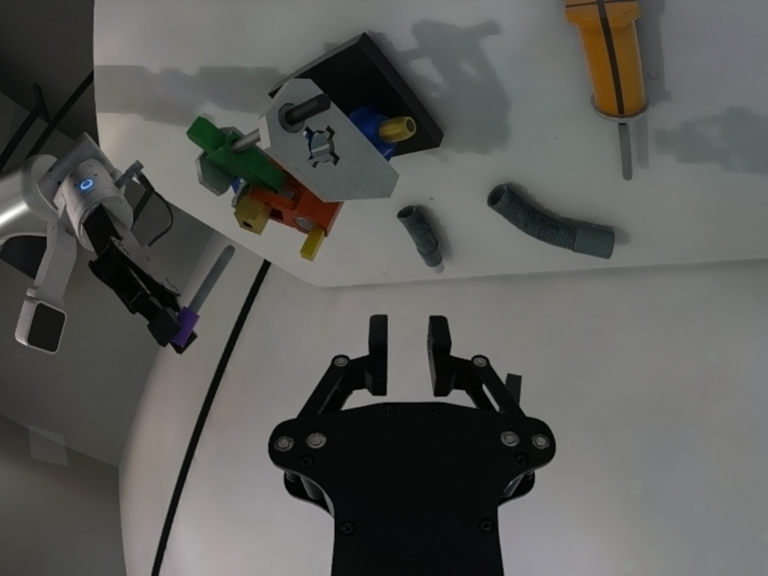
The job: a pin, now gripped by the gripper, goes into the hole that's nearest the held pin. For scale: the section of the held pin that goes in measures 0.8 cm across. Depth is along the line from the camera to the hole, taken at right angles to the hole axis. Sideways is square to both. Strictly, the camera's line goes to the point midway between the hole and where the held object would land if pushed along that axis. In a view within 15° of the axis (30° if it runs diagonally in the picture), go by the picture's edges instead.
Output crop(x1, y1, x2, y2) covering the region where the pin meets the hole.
crop(170, 190, 270, 290)
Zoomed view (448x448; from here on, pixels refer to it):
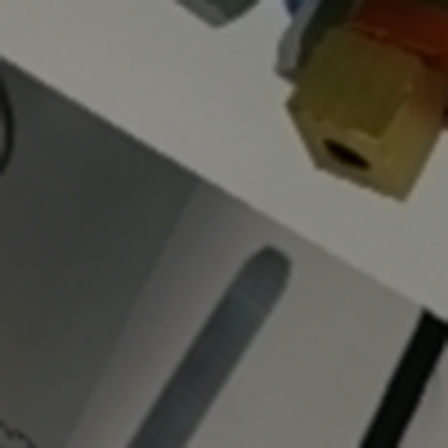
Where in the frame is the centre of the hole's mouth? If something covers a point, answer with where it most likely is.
(345, 155)
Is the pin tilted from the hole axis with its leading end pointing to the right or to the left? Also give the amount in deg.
right, 7°
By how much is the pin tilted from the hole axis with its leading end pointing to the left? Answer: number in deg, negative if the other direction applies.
-7
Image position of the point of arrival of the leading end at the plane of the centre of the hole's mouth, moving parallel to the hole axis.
(341, 134)
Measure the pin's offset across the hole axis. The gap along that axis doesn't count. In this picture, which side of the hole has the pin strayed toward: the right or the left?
It has strayed toward the left.
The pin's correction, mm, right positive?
2.2 mm
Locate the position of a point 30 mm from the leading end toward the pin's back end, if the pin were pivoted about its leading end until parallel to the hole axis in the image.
(194, 426)
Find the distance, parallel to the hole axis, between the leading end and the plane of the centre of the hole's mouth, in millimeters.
21.6 mm
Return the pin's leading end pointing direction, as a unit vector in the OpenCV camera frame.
[0.44, -0.84, 0.31]
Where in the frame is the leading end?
(279, 252)
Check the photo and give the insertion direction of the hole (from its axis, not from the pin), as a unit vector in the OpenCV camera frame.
[0.33, -0.89, 0.30]
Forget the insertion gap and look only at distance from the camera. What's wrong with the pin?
Too close to the camera.
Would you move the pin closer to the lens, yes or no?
No
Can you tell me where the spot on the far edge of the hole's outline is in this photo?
(341, 163)
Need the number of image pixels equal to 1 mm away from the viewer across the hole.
1.9
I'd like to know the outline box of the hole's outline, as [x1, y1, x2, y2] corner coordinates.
[321, 141, 369, 170]
